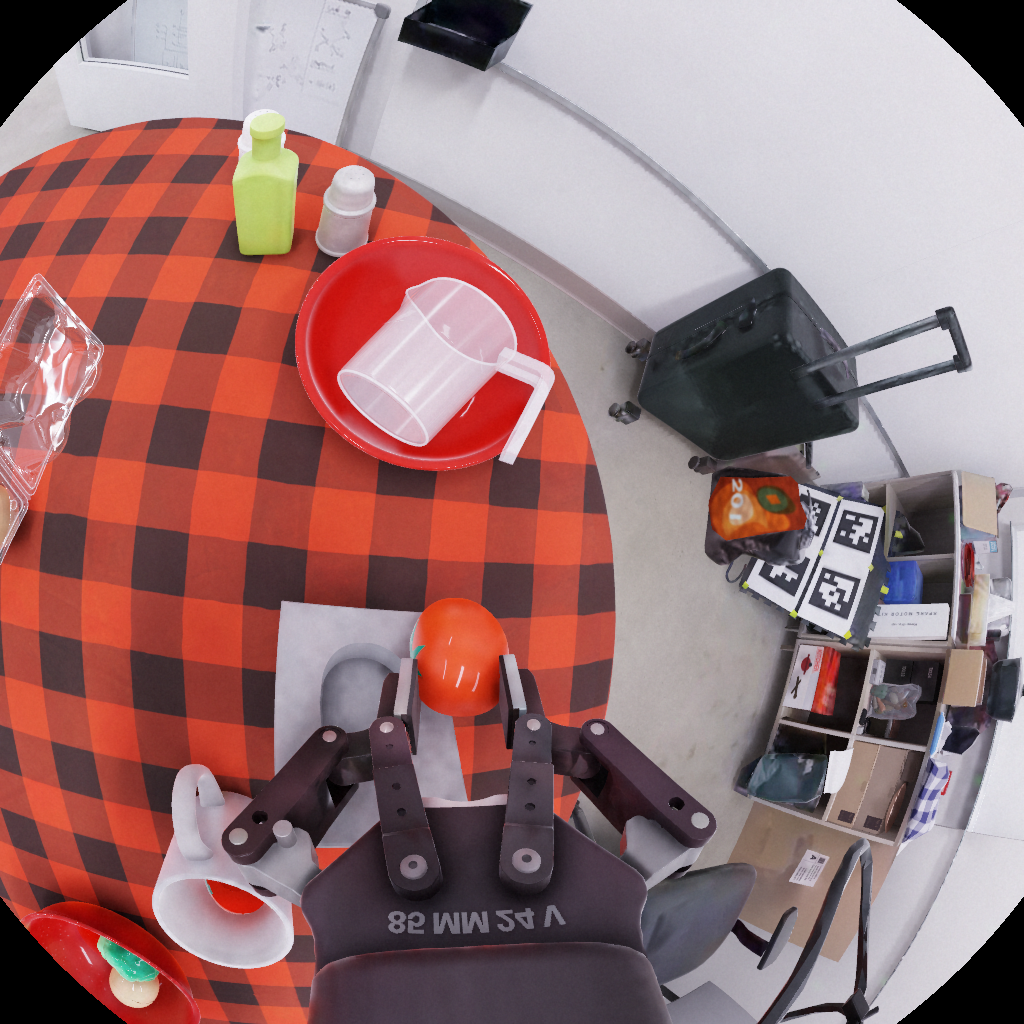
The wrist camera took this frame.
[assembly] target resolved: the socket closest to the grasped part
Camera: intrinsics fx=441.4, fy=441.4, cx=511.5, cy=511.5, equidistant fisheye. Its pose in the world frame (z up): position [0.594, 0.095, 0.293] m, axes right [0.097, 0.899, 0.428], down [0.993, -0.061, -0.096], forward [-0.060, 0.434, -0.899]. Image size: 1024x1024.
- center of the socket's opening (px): (370, 702)
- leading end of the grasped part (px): (457, 662)
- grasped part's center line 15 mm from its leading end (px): (463, 640)
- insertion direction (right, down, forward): [-0.39, 0.68, 0.62]
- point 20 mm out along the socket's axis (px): (376, 686)
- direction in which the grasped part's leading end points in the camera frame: [-0.24, 0.84, 0.49]
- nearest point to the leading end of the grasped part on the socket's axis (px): (376, 687)
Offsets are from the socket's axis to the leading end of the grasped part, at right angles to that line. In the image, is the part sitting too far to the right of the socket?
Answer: Yes
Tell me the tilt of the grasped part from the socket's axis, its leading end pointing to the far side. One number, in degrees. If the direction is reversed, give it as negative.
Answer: -9
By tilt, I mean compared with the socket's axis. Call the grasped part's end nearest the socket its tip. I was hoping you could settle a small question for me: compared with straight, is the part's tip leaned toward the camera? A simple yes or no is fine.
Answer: Yes
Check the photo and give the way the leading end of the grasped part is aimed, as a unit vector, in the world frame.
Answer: [0.78, -0.05, -0.62]
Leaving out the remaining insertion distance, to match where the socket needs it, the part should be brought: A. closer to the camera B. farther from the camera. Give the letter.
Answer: A
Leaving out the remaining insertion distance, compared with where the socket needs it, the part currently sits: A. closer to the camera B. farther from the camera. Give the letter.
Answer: B
